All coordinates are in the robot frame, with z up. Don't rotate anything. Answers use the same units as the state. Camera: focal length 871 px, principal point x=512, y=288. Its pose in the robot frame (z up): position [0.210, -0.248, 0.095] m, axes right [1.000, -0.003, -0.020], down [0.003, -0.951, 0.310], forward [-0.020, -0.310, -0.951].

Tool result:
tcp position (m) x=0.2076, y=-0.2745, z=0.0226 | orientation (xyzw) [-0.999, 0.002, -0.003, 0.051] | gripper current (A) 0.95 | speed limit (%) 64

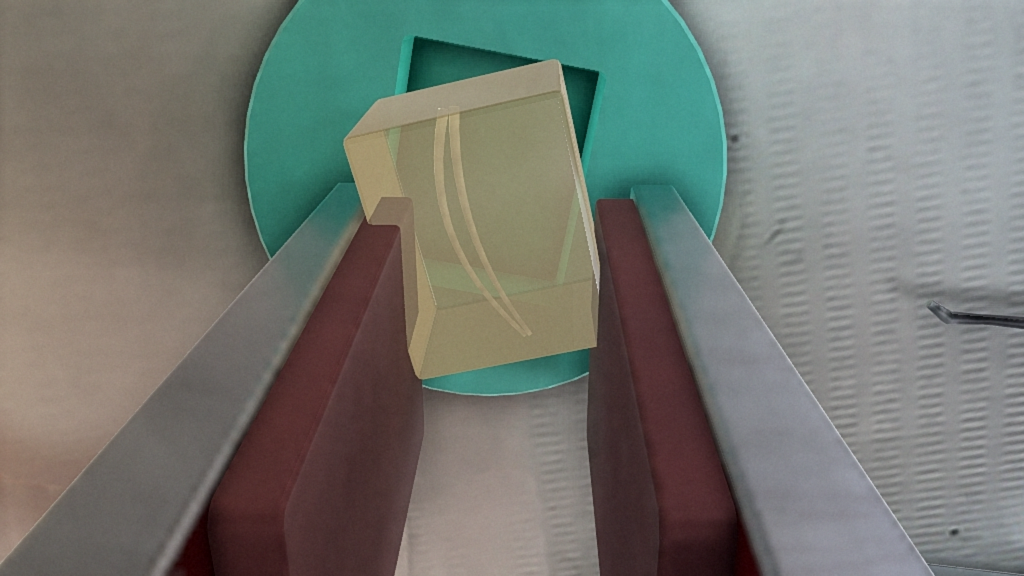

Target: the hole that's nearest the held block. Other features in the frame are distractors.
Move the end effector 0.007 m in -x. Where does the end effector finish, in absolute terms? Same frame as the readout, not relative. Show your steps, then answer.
Now at x=0.2076, y=-0.2745, z=0.0226
Move by x=-0.0070, y=0.0000, z=0.0000
x: 0.2076 - 0.0070 = 0.2006
y: -0.2745 + 0.0000 = -0.2745
z: 0.0226 + 0.0000 = 0.0226
=> x=0.2006, y=-0.2745, z=0.0226

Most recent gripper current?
0.95 A

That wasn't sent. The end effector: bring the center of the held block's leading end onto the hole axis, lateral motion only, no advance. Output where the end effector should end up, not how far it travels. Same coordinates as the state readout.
x=0.2066, y=-0.2739, z=0.0226
